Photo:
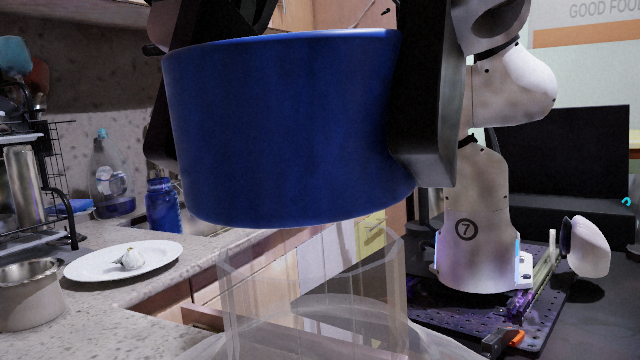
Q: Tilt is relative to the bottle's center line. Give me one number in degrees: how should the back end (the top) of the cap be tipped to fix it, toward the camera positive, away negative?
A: -3°
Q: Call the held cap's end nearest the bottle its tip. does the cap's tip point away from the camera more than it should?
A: yes
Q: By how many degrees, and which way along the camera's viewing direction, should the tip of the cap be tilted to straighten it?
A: 3° toward the camera
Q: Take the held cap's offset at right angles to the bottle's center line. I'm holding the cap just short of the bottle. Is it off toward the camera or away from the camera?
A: It's off toward the camera.
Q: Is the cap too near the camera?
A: Yes
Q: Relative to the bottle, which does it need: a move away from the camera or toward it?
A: away
